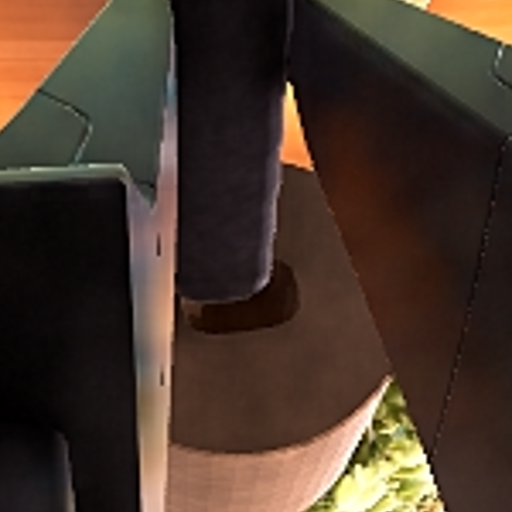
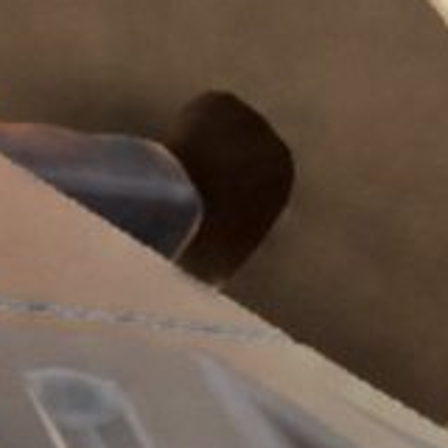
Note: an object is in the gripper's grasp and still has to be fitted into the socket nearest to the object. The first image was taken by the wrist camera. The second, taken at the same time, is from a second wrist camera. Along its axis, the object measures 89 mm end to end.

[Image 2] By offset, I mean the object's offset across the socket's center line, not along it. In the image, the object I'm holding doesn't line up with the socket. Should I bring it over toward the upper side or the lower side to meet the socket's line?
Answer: upper
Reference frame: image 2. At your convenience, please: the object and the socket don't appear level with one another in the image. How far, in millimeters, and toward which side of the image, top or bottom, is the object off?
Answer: Toward the bottom, 1.8 mm
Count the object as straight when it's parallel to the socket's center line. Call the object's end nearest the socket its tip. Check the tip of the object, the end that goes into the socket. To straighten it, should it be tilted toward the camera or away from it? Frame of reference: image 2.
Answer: Away from it
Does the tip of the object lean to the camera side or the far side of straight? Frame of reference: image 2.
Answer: It leans to the camera side, by 5°.
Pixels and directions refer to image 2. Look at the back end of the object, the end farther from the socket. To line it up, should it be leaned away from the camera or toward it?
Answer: Toward it
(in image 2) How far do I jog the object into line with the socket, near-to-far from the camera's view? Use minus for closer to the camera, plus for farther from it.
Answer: -2.7 mm
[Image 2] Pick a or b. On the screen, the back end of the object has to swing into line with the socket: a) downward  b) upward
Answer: a
